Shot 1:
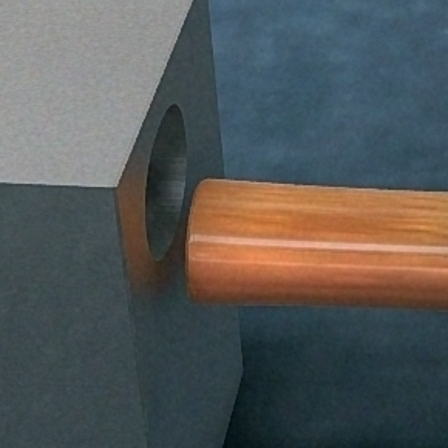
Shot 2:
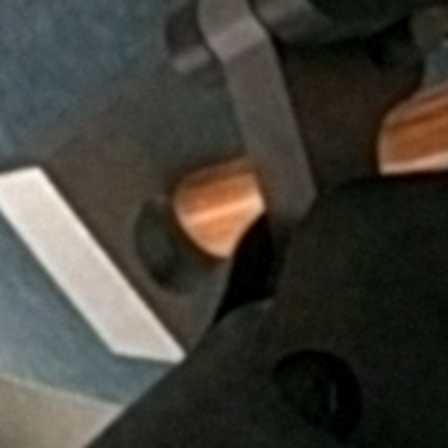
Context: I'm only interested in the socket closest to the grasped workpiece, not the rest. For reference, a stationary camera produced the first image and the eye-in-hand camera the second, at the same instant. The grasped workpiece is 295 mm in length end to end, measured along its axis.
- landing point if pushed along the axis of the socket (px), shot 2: (201, 216)
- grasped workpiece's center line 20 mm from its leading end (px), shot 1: (300, 244)
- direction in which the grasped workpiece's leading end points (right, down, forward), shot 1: [-0.98, -0.03, 0.21]
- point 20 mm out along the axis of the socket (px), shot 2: (208, 243)
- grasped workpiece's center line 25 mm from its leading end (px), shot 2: (251, 201)
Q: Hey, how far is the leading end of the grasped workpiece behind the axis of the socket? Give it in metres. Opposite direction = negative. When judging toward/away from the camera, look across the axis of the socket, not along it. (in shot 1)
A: 0.009
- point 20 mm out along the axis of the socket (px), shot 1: (274, 186)
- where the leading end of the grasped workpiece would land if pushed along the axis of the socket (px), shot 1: (174, 240)
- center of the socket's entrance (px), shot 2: (173, 246)
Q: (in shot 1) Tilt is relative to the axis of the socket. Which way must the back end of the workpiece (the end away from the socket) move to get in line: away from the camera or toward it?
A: Toward it
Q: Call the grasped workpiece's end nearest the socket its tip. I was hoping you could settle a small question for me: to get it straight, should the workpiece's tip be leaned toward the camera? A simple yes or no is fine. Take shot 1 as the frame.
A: No
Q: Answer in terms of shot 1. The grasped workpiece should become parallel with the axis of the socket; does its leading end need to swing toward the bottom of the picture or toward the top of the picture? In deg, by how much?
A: 1° up
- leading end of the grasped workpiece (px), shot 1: (193, 241)
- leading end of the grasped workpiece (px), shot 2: (207, 215)
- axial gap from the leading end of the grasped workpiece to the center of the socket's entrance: 0.004 m
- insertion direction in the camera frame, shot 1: [-0.95, -0.04, 0.31]
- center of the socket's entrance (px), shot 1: (166, 182)
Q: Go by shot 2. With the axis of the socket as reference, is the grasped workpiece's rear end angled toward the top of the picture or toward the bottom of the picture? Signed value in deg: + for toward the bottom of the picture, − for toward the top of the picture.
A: -5
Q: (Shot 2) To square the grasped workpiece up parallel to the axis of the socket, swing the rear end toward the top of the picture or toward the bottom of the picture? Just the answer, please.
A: down
